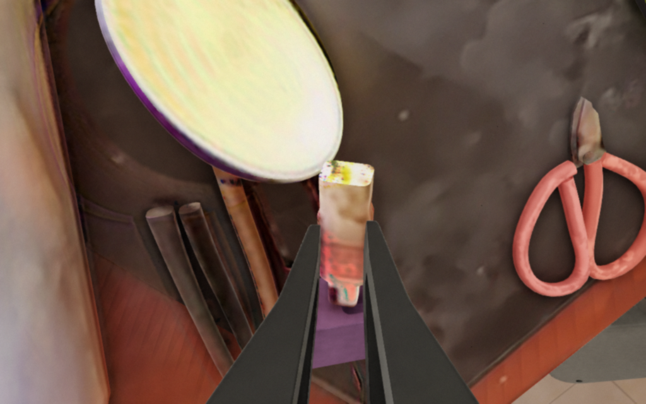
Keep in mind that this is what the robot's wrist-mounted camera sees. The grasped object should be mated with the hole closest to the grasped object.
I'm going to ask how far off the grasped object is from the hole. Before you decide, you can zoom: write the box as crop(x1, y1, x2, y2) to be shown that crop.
crop(240, 160, 440, 360)
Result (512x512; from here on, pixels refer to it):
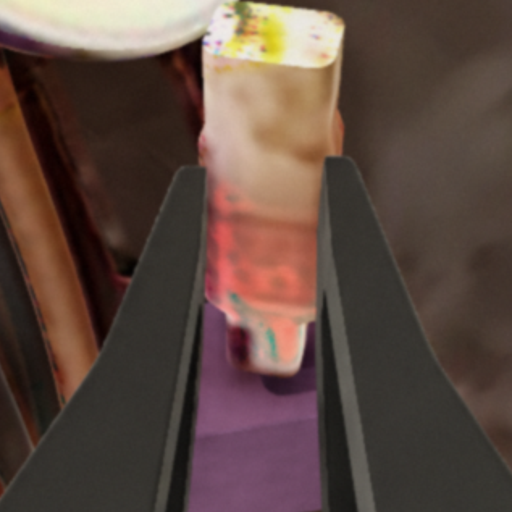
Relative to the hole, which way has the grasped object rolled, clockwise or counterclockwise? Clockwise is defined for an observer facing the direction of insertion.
clockwise
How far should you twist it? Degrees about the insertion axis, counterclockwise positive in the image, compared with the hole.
+24
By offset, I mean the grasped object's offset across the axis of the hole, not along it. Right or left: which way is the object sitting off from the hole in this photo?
left
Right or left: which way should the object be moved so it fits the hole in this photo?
right
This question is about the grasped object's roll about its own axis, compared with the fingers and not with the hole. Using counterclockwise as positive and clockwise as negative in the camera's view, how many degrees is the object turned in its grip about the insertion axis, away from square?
-11°
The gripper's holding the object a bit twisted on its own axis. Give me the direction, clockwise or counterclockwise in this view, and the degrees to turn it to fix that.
Counterclockwise, 11°
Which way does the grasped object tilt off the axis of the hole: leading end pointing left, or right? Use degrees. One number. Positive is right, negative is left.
0
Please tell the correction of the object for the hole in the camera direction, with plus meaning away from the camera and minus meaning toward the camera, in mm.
+4.4 mm
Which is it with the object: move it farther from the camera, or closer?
Move it farther from the camera, 4.4 mm.
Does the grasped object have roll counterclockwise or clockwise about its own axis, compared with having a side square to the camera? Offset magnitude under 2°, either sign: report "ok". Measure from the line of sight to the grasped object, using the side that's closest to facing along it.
clockwise
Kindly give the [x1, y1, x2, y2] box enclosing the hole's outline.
[248, 310, 383, 399]
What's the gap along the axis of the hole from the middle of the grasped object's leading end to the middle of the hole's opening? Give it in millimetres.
7.2 mm
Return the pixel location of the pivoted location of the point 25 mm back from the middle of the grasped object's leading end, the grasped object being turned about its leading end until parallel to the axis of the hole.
(267, 231)
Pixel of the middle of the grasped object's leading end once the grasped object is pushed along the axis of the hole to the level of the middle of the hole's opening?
(267, 375)
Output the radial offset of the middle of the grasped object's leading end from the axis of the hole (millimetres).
8.4
